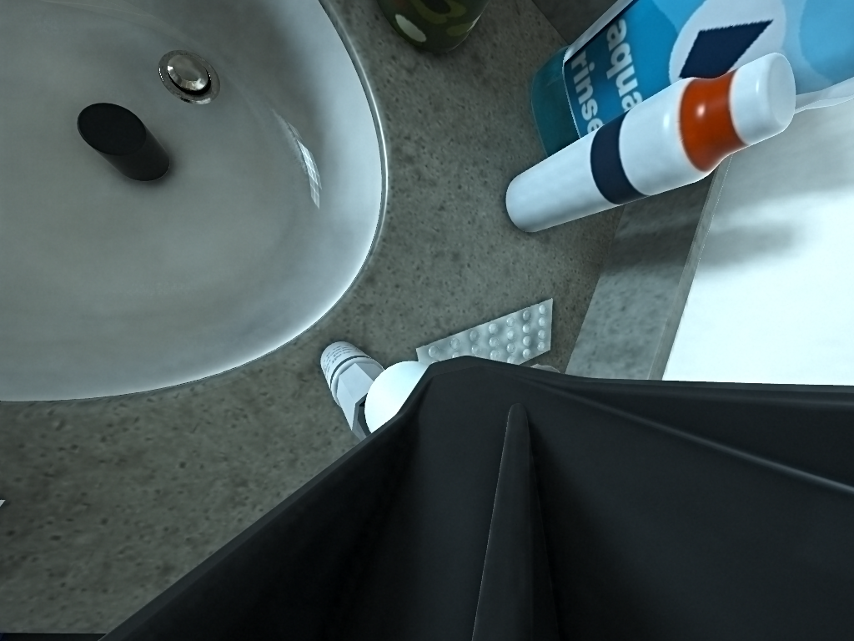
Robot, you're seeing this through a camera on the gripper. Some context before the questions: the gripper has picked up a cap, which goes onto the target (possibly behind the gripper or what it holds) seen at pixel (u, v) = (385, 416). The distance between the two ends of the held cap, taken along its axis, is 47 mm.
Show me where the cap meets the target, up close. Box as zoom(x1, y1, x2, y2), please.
zoom(300, 330, 480, 510)
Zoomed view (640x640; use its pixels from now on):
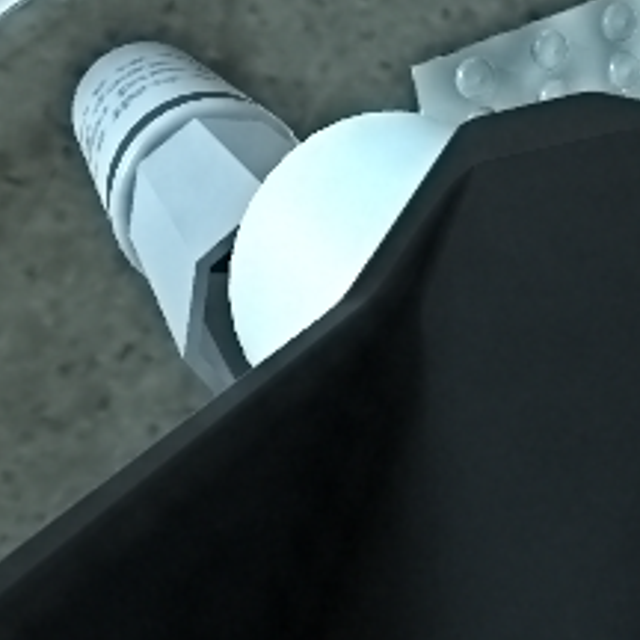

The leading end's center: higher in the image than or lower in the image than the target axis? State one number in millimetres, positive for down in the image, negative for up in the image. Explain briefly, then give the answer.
Leading end at [368, 253], target at [303, 308]
Gap along the axis ≈ 4.0 mm
Pushed straight on, it lands at [355, 242]
Its miss has a component of 59.0 px up in the image
Scale that way ≈ 9.64 px/mm
Offset = 59.0 / 9.64 = 6.1 mm
So: -6.1

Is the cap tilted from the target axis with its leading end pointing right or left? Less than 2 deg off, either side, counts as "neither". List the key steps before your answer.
Leading end at [368, 253]
10 mm back along its center line: [414, 289]
If it were straight, that would be at [404, 286]
The difference has a component of 10.7 px right
At about 10.34 px/mm, that's 10.7 / 10.34 = 1.0 mm
Its tail end leans asin(1.0 / 10) = 6° that way, so its leading end points left
So: Left
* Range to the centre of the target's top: 11.2 cm
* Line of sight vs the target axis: 26 deg
